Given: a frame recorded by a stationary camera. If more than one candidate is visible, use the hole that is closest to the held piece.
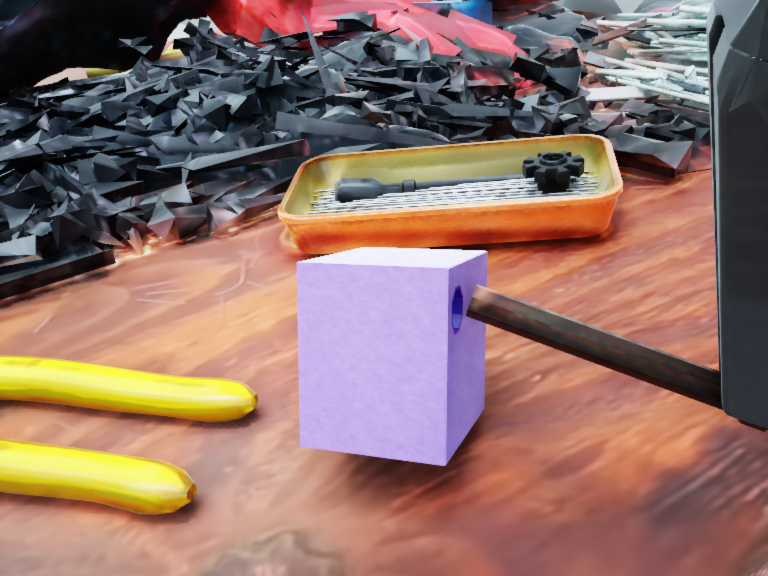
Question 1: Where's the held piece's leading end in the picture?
(471, 300)
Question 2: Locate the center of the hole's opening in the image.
(457, 309)
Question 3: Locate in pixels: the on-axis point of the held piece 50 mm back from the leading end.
(690, 378)
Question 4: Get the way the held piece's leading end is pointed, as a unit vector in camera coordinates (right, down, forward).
[-0.93, -0.34, 0.15]
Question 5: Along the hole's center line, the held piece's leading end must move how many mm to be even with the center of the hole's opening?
3.5 mm
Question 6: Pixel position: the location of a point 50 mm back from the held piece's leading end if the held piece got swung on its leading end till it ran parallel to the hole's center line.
(712, 313)
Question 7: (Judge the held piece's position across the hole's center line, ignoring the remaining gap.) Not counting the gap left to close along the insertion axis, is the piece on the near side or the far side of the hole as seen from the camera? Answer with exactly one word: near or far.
near
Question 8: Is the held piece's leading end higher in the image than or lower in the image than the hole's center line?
Higher
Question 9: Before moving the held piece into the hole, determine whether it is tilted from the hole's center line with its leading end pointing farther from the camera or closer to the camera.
Closer
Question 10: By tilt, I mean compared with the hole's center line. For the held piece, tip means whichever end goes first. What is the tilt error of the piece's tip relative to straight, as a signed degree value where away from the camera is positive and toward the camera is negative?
-11°
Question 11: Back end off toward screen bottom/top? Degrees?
Toward screen bottom, 17°
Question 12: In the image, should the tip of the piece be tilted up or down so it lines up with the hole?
down
